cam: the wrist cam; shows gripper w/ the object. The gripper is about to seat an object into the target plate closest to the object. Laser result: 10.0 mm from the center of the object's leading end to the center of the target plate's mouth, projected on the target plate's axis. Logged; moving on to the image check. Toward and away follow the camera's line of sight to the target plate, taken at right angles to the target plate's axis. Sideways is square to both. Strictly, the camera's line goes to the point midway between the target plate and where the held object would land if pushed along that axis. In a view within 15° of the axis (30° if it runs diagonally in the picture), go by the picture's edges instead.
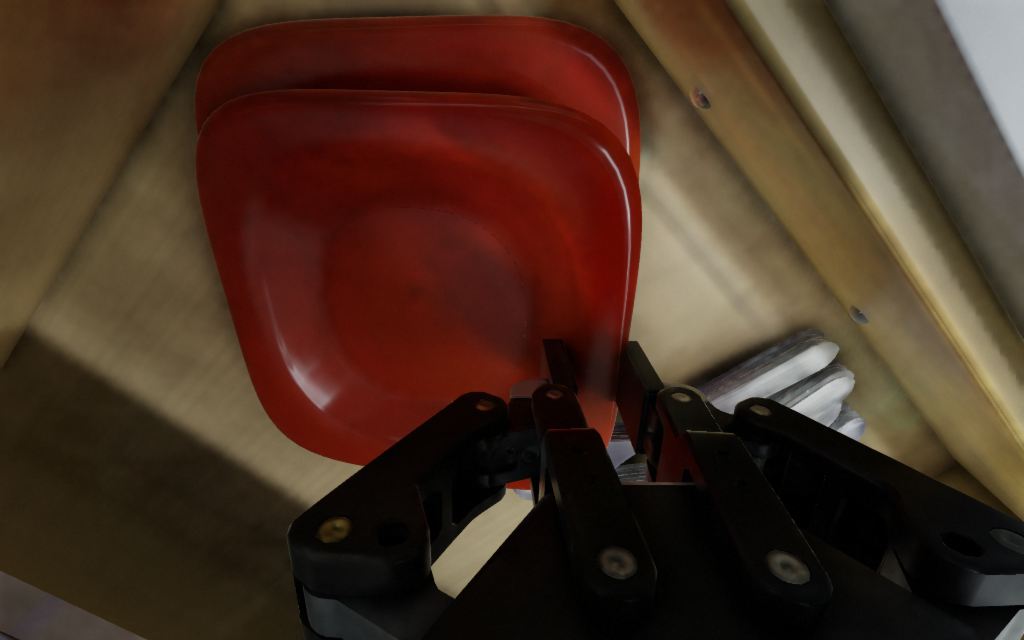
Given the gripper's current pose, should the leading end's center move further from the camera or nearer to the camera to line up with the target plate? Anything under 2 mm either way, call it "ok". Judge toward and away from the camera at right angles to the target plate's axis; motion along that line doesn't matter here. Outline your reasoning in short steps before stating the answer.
Leading end at x=425, y=308, target plate at x=425, y=258
Gap along the axis ≈ 10.0 mm
Pushed straight in, it lands at x=430, y=297
Its miss has a component of 32.7 px further from the camera
Scale that way ≈ 2.29 px/mm
Offset = 32.7 / 2.29 = 14.3 mm
Answer: nearer
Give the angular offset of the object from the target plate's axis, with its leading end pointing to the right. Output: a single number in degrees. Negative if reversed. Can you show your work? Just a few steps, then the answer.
Leading end at x=425, y=308
10 mm back along its center line: x=416, y=320
If it were straight, that would be at x=420, y=320
The difference has a component of 3.6 px to the left
At about 2.78 px/mm, that's 3.6 / 2.78 = 1.3 mm
Its rear end leans asin(1.3 / 10) = 7° that way, so its leading end points to the right
Answer: 7
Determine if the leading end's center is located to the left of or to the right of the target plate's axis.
right
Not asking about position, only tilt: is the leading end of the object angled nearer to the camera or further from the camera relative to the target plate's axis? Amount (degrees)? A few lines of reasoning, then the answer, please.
If it were straight, the object would be seen about 29° from end-on
It's seen about 34° from end-on
Its rear end leans 34 - 29 = 5° further from the camera, so its leading end points nearer to the camera
Answer: nearer, 5 degrees
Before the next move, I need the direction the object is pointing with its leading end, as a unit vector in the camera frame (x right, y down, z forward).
[0.19, -0.46, 0.87]
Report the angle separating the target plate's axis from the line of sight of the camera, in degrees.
24 degrees
